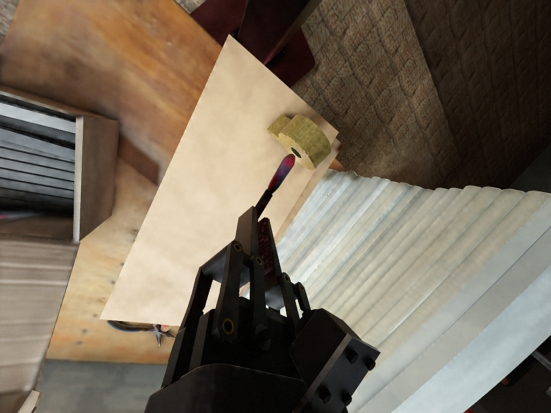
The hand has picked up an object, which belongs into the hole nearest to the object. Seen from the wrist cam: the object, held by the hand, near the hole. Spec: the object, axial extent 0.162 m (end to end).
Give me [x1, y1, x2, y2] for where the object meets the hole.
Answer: [260, 100, 360, 200]
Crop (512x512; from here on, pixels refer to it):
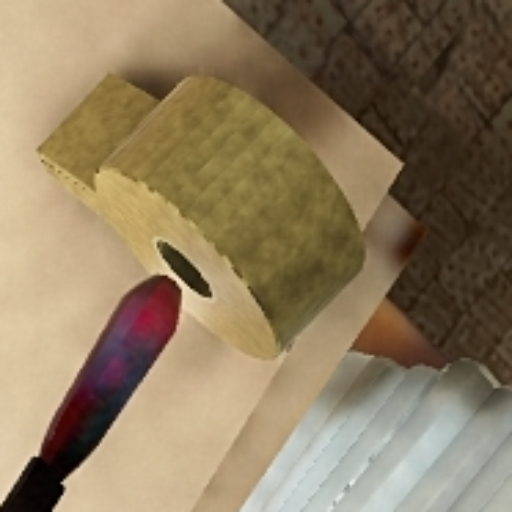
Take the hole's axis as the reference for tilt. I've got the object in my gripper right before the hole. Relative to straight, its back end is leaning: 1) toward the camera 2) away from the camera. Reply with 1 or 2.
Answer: 1
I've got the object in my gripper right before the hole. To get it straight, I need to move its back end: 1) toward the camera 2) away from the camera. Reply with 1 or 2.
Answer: 2
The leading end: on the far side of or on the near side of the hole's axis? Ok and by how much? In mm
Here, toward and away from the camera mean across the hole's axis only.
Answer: Unclear from this view: probably between 10.0 mm to the near side and 3.0 mm to the far side. A closer look or another angle would help.
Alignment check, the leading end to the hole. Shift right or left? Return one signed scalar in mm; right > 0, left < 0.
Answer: +0.3
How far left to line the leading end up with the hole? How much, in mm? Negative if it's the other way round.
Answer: -0.3
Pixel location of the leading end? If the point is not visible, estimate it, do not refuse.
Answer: (165, 288)
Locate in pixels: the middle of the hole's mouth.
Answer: (184, 270)
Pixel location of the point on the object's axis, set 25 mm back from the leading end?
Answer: (120, 359)
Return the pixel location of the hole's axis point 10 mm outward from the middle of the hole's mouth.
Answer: (157, 298)
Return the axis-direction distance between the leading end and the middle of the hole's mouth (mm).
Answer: 6.8
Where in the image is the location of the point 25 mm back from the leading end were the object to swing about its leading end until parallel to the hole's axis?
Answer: (97, 357)
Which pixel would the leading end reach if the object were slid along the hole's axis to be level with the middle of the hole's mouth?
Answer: (183, 269)
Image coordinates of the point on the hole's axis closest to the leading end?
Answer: (165, 288)
